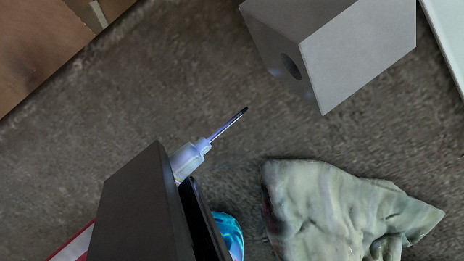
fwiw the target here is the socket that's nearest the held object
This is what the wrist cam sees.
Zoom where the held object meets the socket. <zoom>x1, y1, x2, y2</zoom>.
<zoom>170, 0, 350, 180</zoom>
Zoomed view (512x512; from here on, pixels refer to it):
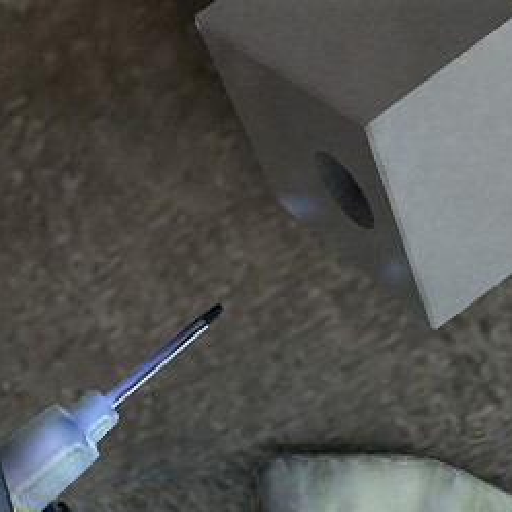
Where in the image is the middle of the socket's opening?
(343, 190)
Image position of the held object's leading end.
(222, 305)
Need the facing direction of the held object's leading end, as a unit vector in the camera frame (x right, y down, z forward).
[0.76, -0.65, 0.09]
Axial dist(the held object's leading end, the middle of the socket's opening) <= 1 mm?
no
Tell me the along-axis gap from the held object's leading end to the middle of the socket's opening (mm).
21.9 mm
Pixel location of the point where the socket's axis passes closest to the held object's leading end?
(208, 290)
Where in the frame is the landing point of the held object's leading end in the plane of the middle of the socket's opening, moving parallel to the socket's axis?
(359, 204)
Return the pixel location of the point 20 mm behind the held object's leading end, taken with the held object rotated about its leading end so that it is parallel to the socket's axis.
(95, 399)
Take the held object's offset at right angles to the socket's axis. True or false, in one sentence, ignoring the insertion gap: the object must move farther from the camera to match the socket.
True, it must move farther from the camera.
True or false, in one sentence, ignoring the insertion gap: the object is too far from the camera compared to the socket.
False, it is not too far from the camera.
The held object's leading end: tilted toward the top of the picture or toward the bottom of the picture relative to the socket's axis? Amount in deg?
up, 4 degrees
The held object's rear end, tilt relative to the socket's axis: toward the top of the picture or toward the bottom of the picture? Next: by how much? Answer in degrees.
down, 4 degrees
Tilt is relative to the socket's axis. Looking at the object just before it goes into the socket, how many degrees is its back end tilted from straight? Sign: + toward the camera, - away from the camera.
+4°
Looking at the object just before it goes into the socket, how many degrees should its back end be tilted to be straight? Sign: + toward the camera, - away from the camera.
-4°
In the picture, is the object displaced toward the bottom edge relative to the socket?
Yes
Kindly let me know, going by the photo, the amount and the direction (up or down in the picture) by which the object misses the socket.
Down, 2.6 mm
